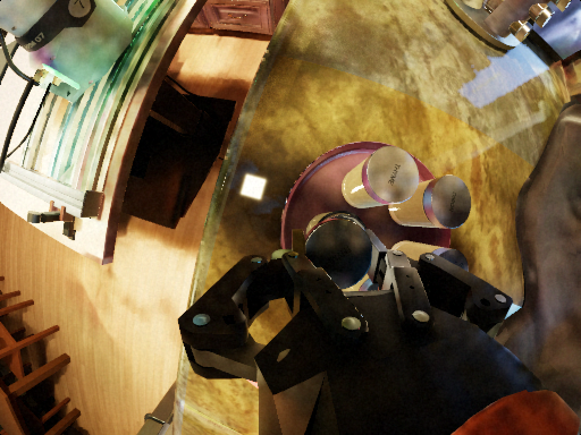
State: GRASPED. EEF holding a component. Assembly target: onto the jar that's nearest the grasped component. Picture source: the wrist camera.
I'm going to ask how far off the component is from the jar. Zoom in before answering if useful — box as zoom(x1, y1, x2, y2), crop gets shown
zoom(280, 190, 410, 320)
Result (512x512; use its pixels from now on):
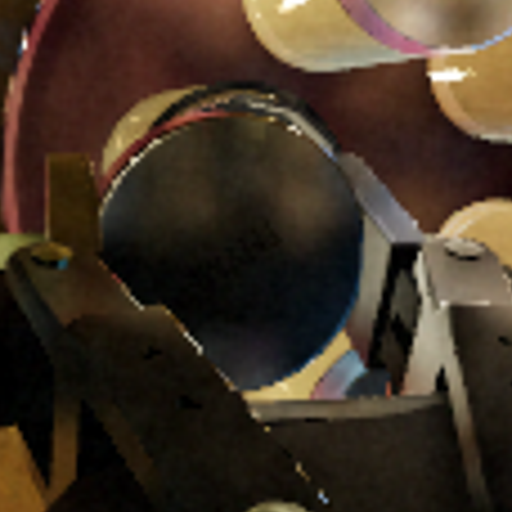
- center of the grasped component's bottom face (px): (215, 245)
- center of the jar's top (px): (252, 200)
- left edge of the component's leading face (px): (82, 247)
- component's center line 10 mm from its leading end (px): (227, 255)
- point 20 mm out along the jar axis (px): (279, 211)
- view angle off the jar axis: 13°
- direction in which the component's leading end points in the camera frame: [-0.01, -0.01, 1.00]
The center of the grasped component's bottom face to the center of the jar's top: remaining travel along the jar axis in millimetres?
Unclear from nearly end-on: roughly 13 to 31 mm. A side view would help.
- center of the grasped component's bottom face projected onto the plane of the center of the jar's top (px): (200, 234)
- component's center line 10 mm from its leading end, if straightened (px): (227, 254)
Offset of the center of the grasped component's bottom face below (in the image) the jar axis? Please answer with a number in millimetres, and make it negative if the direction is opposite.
6
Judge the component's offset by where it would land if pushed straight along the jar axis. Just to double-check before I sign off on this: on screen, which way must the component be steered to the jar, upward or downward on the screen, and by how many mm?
Upward, 6 mm
